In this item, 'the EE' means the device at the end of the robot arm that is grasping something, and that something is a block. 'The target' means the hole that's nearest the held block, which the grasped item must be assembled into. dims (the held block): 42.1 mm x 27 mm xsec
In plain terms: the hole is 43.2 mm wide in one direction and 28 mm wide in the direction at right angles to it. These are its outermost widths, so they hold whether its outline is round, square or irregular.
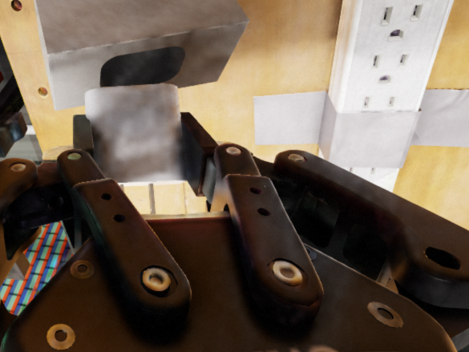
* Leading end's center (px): x=130, y=94
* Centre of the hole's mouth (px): x=141, y=70
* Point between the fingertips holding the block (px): x=129, y=130
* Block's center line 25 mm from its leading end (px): x=133, y=147
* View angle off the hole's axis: 55°
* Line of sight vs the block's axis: 72°
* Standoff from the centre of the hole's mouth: 15.7 mm
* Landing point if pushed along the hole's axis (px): x=121, y=69
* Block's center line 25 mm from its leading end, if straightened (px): x=146, y=140
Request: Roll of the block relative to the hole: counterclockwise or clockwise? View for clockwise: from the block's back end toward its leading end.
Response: Counterclockwise
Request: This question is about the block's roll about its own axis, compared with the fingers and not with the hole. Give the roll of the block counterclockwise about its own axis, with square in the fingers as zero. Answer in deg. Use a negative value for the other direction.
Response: 6
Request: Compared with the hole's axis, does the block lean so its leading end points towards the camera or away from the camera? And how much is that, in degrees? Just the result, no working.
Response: 14° towards
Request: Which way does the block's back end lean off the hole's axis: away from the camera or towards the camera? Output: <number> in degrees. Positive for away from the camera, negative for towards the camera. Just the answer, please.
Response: 14
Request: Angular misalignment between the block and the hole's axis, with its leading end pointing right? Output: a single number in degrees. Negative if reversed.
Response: 15
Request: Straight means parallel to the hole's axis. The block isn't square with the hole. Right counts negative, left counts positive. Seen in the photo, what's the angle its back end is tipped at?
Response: 15°
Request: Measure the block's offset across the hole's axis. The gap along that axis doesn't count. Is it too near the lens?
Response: Yes
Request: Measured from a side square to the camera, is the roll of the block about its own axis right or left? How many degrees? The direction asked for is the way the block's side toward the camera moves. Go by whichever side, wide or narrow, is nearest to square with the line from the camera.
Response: 4° right
